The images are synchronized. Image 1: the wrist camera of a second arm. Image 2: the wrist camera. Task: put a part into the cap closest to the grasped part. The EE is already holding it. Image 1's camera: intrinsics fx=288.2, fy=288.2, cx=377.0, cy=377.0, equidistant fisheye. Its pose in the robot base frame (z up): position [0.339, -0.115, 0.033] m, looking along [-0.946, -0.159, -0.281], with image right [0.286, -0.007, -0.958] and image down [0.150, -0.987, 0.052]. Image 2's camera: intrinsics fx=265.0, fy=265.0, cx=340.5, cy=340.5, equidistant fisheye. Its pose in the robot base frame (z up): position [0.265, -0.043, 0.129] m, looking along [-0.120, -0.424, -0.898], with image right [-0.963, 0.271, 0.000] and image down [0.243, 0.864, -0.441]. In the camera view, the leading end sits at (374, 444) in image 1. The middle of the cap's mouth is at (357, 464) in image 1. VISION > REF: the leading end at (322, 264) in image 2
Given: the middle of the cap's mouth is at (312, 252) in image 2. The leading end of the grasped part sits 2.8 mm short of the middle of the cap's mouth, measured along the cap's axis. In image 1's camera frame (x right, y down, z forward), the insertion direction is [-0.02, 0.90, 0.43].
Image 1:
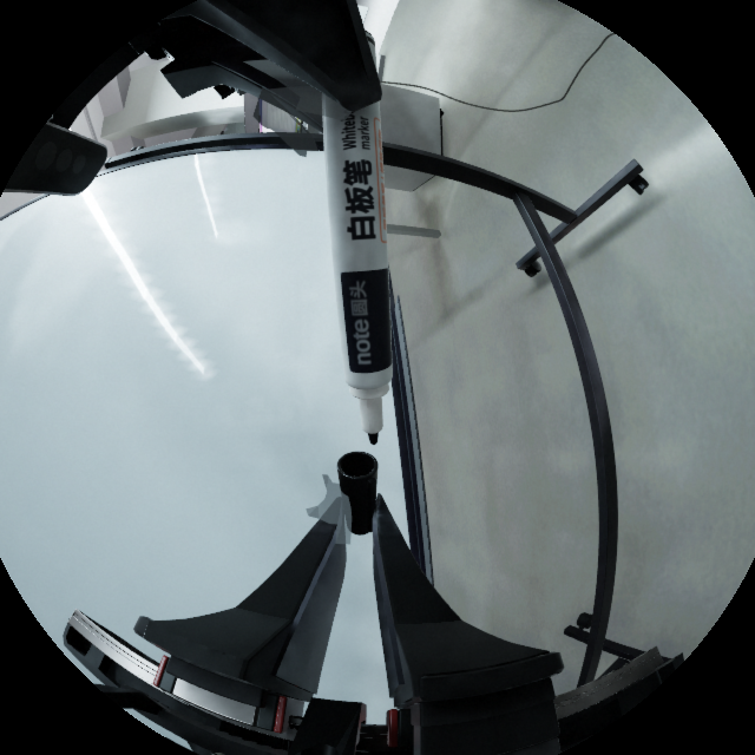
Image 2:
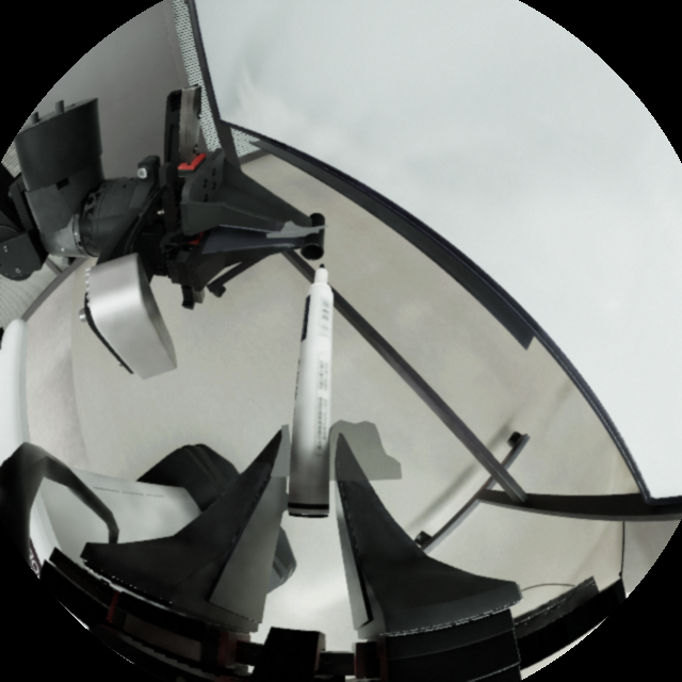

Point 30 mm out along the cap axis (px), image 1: (355, 386)
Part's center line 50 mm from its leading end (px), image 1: (363, 304)
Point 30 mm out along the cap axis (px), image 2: (307, 289)
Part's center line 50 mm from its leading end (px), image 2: (317, 329)
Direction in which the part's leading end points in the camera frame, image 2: [0.00, -0.83, 0.55]
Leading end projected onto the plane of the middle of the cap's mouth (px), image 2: (322, 261)
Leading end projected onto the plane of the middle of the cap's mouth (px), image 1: (373, 450)

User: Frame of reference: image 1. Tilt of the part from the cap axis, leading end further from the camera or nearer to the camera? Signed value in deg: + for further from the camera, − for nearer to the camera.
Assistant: 1

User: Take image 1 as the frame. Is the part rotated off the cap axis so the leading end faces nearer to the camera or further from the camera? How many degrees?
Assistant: Further, 1 degree

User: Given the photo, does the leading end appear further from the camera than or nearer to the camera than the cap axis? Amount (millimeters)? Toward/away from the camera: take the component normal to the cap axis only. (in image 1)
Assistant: Further, 7 mm

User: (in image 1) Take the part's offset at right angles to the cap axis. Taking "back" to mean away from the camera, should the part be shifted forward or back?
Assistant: forward

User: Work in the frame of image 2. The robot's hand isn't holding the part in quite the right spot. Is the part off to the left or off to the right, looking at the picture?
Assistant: It's off to the right.

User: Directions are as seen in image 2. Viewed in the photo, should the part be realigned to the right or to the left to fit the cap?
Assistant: Left
